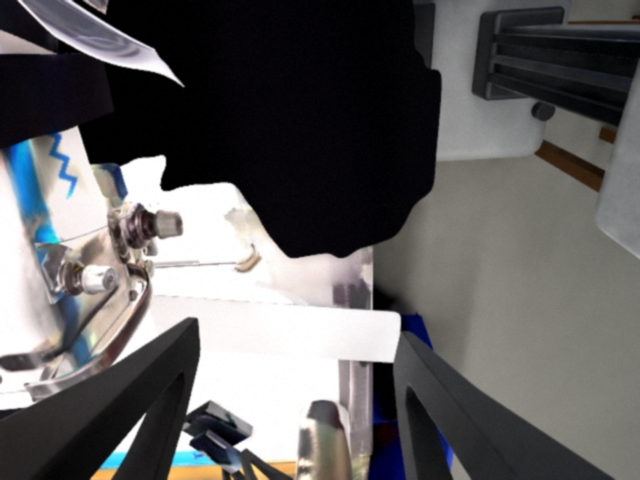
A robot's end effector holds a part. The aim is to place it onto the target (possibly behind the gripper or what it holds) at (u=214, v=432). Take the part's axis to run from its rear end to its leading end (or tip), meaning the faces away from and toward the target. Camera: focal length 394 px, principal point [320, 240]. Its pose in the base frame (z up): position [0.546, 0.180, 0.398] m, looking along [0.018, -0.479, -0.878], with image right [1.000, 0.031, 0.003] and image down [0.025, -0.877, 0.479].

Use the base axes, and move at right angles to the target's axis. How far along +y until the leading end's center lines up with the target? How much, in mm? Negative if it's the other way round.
10
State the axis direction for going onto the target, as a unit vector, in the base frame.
[0.00, 0.00, -1.00]
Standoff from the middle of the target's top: 17 mm
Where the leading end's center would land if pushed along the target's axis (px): [223, 437]
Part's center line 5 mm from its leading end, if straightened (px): [220, 452]
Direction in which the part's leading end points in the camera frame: [0.06, -0.41, 0.91]
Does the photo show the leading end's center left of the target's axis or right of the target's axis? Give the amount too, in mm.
Right, 13 mm
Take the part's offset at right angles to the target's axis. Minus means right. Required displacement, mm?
13 mm
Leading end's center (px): [220, 449]
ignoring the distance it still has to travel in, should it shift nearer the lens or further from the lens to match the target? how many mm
nearer the lens, 7 mm
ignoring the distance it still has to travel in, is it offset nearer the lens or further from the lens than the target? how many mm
further from the lens, 7 mm
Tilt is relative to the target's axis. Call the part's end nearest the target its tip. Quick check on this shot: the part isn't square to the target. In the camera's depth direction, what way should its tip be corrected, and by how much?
Toward the camera, 3.5°
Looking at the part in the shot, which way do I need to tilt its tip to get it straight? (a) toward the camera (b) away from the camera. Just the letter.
a
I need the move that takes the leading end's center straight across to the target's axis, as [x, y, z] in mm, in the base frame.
[-11.1, 10.2, 0.0]
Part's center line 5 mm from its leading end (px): [219, 452]
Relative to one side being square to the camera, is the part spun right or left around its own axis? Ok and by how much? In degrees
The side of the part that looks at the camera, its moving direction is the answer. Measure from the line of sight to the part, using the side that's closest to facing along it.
Right, 27.9°
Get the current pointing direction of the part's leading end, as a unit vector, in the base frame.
[0.06, -0.08, -1.00]
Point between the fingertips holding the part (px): [233, 456]
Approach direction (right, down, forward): [0.00, -0.48, 0.88]
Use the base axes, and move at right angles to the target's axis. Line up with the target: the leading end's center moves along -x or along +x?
-x
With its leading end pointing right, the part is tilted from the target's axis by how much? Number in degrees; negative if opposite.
4.5
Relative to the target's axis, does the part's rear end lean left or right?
Left
